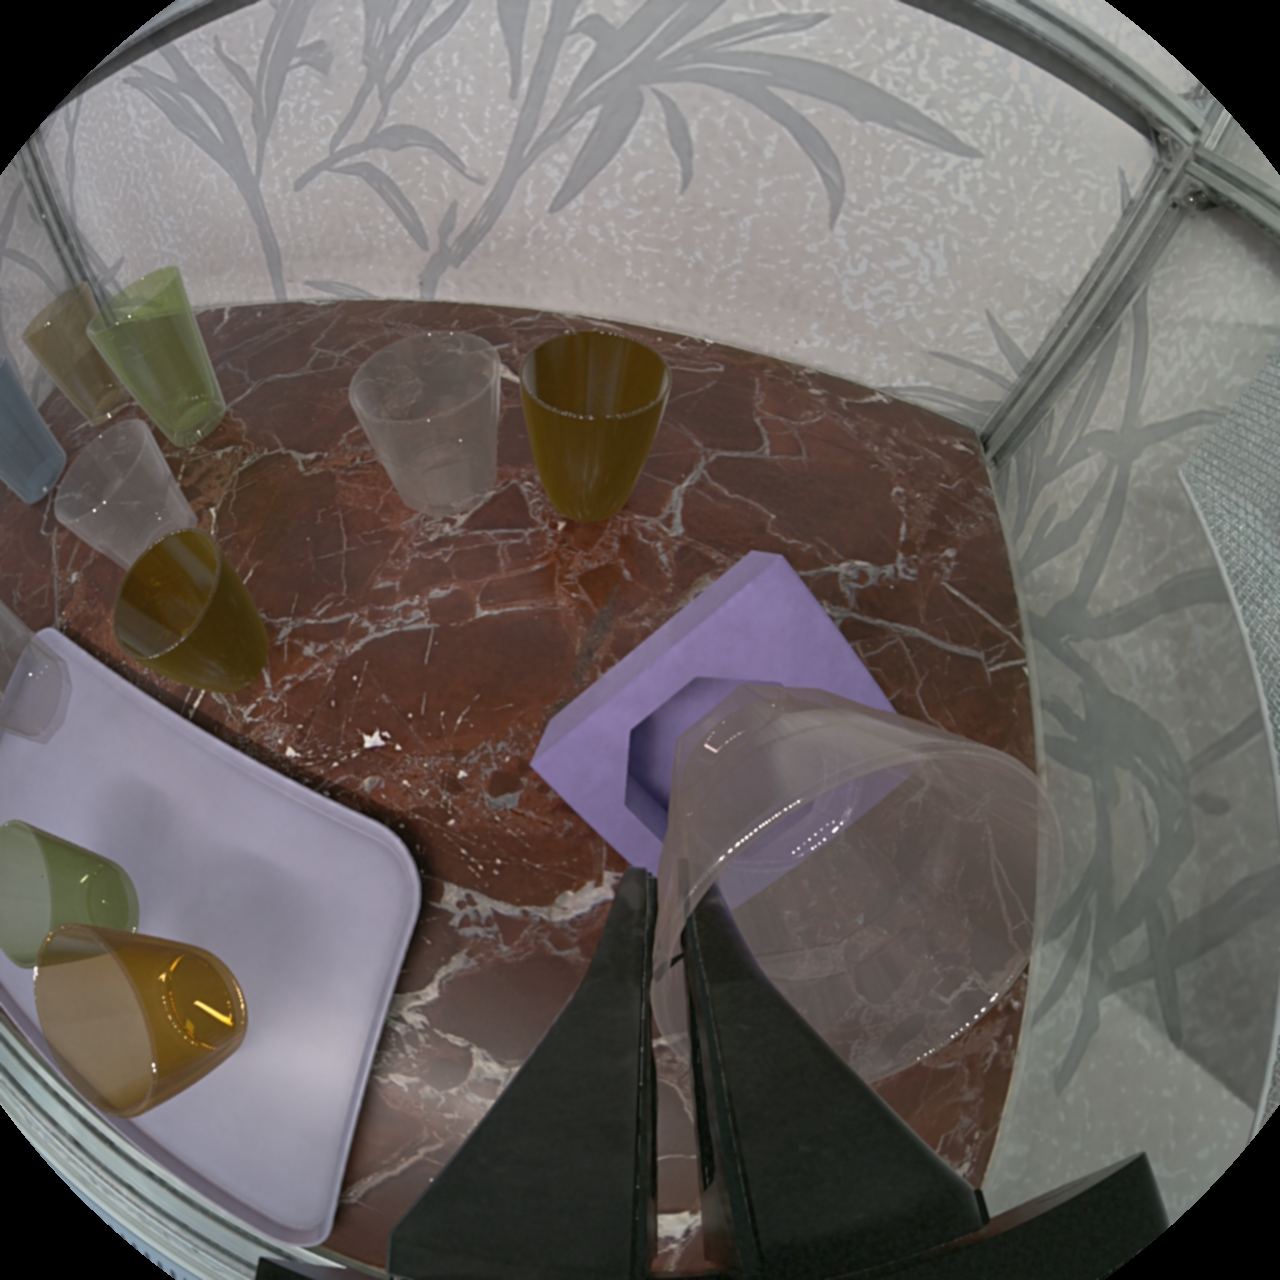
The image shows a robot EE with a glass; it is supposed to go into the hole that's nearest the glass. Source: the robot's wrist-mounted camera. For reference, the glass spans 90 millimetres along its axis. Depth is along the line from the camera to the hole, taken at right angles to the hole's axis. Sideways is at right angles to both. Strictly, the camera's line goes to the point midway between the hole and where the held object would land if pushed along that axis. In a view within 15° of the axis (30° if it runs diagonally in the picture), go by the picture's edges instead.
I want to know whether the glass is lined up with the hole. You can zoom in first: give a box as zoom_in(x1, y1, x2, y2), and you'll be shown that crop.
zoom_in(410, 580, 950, 1120)
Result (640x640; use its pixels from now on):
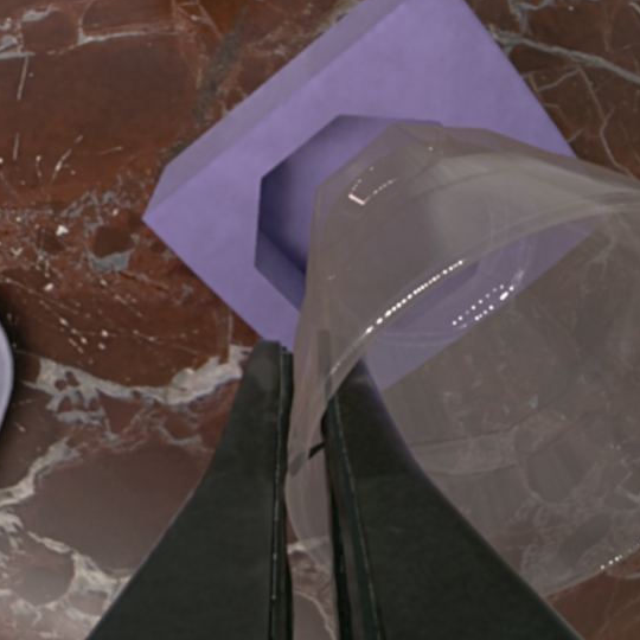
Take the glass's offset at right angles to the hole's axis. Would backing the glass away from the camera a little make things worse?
No
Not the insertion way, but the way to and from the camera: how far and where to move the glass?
2.1 mm farther from the camera
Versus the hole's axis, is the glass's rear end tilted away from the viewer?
No
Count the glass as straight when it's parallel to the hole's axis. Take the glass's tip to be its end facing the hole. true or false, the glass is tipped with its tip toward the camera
false
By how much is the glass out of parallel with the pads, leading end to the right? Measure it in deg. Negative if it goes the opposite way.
-2
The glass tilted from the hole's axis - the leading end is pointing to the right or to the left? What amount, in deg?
3° left
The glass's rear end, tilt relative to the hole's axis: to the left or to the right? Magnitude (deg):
3° right
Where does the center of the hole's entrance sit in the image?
(374, 230)
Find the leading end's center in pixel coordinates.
(422, 235)
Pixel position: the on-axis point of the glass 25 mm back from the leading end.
(449, 275)
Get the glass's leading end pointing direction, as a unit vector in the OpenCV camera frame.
[-0.04, -0.14, 0.99]
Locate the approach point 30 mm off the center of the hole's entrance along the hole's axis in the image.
(392, 279)
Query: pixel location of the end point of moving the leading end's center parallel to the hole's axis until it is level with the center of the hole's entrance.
(409, 208)
